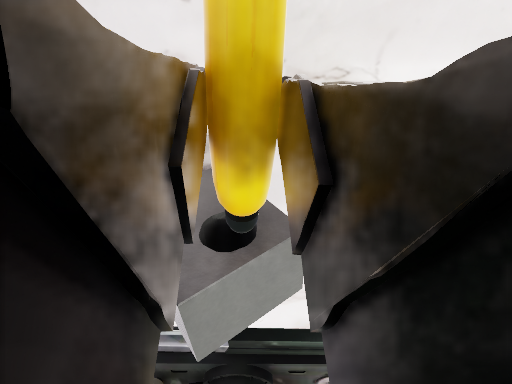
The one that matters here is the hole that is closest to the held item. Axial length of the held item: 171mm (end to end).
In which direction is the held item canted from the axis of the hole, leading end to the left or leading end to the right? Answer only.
left
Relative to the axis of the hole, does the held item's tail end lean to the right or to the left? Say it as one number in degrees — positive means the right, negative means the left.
5
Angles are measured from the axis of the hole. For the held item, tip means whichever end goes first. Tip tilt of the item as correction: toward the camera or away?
As correction, the tip should be tilted 8° toward the camera.
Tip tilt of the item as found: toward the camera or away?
As found, the tip is tilted 8° away from the camera.
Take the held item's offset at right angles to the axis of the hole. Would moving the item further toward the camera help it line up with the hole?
No
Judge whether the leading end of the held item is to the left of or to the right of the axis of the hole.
right
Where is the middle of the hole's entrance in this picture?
[228, 229]
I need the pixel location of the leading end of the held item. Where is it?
[241, 224]
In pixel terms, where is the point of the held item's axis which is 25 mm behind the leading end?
[242, 176]
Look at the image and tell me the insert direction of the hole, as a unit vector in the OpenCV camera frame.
[0.06, 0.79, 0.61]
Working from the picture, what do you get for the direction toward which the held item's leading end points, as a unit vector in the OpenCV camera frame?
[-0.04, 0.71, 0.71]
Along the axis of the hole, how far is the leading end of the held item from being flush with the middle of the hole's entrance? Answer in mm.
5.7 mm
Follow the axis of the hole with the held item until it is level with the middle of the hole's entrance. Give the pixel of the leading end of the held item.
[242, 235]
